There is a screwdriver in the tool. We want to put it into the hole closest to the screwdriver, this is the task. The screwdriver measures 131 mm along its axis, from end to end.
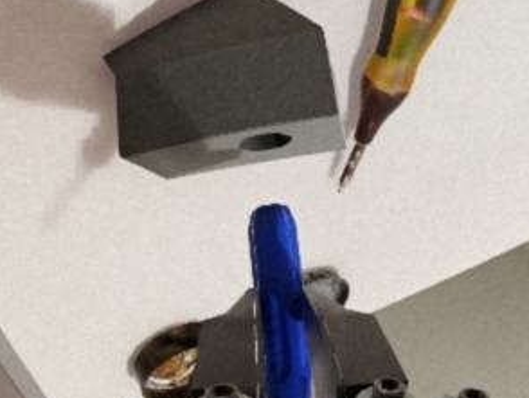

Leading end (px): (269, 206)
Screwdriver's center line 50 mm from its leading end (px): (287, 379)
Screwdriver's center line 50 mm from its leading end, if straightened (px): (287, 378)
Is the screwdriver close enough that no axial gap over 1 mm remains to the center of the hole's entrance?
No
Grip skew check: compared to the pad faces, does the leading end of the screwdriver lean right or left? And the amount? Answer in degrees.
Left, 3 degrees
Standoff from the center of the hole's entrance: 1.96 cm
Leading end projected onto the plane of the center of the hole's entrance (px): (262, 143)
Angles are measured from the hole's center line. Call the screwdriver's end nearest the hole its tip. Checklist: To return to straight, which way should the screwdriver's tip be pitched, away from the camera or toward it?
The tip should be pitched 3° toward the camera.
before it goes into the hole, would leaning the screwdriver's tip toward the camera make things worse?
no
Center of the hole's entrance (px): (264, 142)
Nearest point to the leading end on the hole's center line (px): (272, 206)
